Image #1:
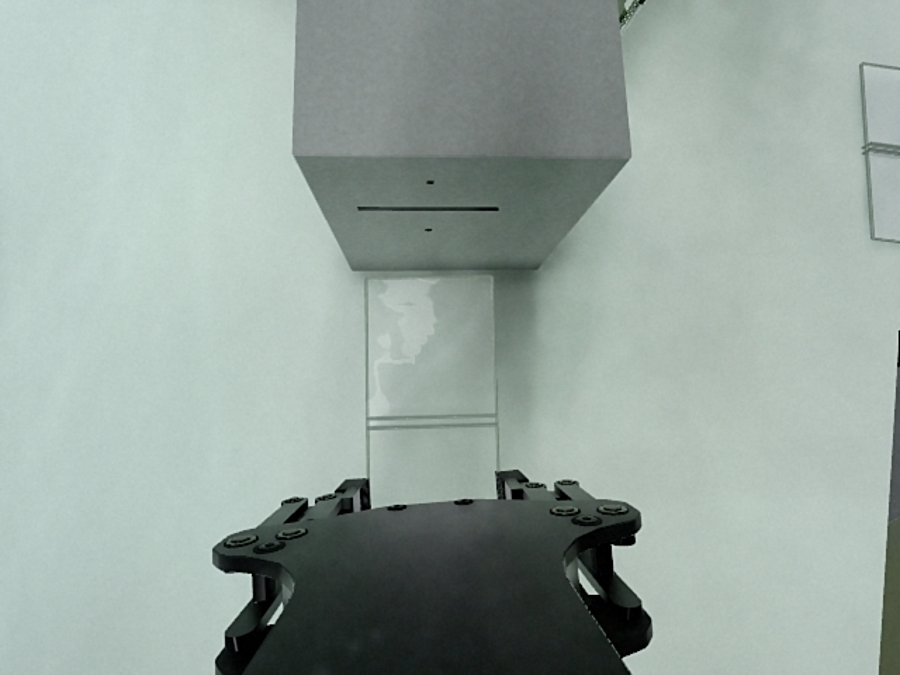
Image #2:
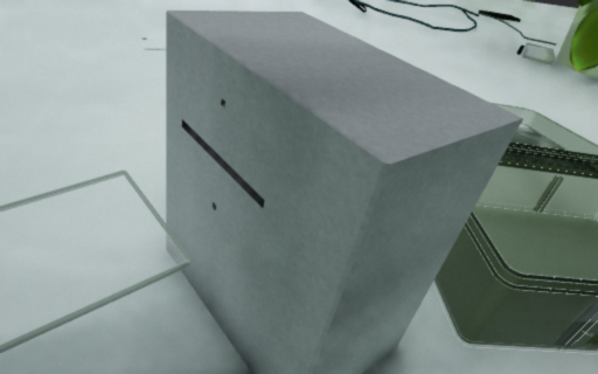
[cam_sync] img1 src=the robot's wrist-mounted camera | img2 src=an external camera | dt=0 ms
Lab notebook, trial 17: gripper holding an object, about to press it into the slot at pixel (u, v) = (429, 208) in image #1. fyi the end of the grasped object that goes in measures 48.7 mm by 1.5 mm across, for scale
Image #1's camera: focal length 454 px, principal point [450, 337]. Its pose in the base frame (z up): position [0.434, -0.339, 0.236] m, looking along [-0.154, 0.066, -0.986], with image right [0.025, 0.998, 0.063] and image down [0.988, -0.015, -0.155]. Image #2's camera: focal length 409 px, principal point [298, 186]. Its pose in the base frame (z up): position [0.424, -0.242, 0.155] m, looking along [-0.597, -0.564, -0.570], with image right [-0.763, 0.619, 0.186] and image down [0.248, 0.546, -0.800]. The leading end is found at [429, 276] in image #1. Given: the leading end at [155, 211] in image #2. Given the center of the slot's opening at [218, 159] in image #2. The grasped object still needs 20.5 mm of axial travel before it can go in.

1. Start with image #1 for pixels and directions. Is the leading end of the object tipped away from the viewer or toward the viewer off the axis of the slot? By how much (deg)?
5° toward

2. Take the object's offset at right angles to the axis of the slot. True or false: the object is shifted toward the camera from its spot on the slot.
False

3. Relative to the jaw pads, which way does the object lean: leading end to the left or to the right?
right

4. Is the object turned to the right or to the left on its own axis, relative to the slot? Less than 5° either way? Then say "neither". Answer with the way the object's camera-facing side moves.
neither

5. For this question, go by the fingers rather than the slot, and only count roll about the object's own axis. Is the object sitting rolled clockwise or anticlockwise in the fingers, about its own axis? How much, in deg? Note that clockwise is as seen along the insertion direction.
1° clockwise
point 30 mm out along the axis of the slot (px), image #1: [430, 291]
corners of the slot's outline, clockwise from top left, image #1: [357, 206], [500, 207], [498, 211], [358, 210]
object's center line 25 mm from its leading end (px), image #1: [431, 342]
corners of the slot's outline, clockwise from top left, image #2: [181, 118], [264, 200], [263, 208], [181, 126]
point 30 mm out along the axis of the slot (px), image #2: [120, 182]
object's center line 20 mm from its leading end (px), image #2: [86, 236]
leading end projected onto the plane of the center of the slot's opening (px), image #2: [215, 194]
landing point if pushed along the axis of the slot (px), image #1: [428, 224]

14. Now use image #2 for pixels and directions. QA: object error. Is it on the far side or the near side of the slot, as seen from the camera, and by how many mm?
Far side, 9.0 mm

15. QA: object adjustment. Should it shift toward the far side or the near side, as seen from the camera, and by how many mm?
Near side, 9.0 mm
